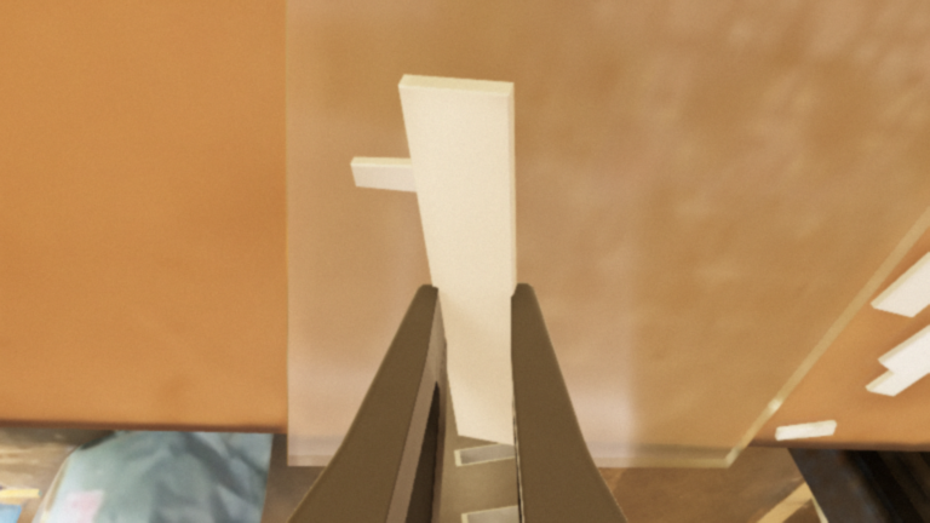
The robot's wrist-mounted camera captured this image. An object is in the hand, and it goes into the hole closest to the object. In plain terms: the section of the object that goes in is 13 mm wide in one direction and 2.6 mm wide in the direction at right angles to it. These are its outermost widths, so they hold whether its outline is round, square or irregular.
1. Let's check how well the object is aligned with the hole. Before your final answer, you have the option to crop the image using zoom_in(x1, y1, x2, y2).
zoom_in(310, 260, 560, 510)
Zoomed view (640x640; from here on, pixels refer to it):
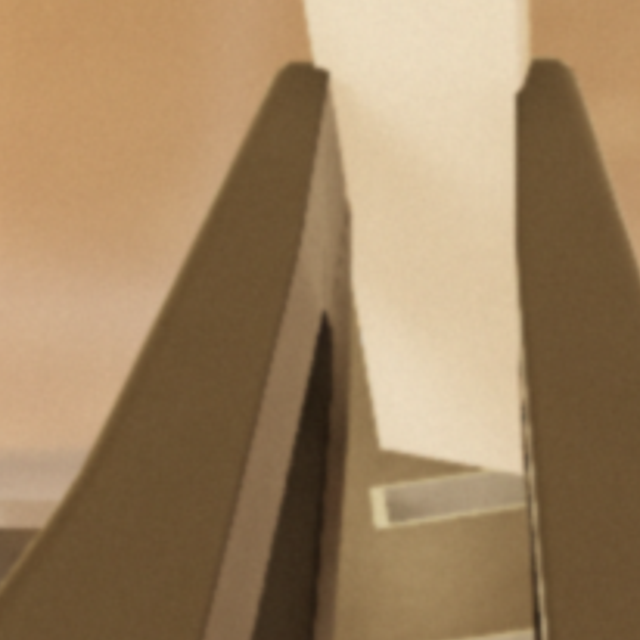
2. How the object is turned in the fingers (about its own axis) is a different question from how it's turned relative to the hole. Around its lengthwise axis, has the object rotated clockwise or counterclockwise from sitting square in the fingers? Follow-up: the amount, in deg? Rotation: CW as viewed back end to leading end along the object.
11 degrees clockwise
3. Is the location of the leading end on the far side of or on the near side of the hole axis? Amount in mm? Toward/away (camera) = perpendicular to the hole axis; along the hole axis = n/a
2.8 mm to the far side
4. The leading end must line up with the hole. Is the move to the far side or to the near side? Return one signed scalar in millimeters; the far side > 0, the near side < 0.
-2.8
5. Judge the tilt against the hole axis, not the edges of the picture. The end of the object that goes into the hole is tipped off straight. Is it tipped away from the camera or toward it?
away
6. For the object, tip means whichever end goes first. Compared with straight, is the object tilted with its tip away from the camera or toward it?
It's tilted with its tip away from the camera.
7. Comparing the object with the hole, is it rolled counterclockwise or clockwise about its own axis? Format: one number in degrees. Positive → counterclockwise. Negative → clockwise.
-21
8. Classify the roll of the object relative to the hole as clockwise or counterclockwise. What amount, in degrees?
21 degrees clockwise
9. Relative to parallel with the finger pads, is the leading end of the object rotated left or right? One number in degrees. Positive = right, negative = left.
1
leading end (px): (456, 449)
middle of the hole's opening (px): (466, 494)
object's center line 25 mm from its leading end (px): (438, 287)
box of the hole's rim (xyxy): [383, 464, 550, 524]
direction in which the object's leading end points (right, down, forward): [0.08, 0.68, 0.73]
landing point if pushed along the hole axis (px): (458, 465)
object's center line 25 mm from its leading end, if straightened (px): (435, 260)
